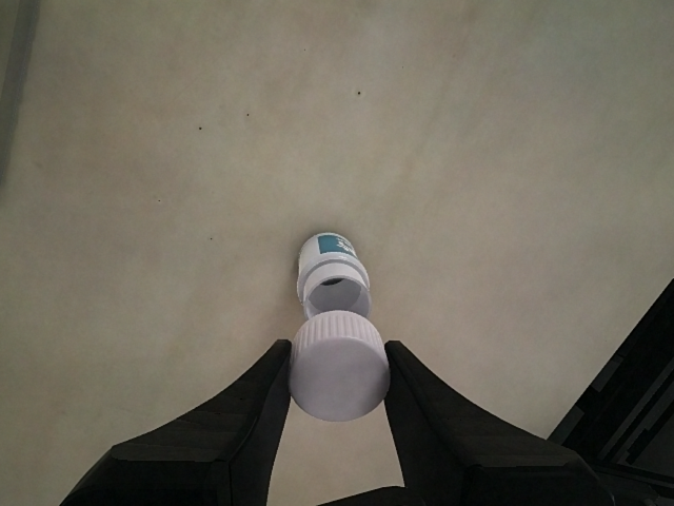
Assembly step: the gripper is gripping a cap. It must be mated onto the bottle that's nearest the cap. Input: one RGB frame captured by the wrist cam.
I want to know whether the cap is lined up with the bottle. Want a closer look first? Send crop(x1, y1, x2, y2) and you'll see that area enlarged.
crop(260, 230, 440, 410)
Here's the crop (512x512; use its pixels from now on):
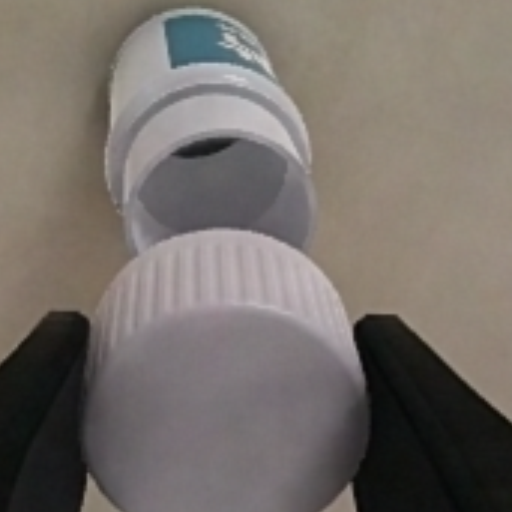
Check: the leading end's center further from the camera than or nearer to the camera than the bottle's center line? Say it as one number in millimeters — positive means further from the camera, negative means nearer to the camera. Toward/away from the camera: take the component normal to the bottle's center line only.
8.2
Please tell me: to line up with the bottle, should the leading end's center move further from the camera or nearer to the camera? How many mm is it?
8.2 mm nearer
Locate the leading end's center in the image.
[219, 343]
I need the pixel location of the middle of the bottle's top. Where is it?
[222, 220]
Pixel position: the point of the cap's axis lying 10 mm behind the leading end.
[222, 389]
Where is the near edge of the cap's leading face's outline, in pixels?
[196, 229]
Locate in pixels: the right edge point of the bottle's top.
[317, 200]
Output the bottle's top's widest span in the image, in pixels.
195
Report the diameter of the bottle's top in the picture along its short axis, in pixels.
174
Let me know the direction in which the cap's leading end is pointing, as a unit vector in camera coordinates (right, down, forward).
[-0.04, -0.28, 0.96]
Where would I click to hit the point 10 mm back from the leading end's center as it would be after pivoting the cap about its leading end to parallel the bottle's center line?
[227, 390]
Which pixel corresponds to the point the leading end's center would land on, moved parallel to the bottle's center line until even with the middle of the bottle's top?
[206, 269]
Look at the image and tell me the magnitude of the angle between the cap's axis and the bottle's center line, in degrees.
4
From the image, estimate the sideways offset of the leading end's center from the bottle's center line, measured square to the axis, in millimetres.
9.1
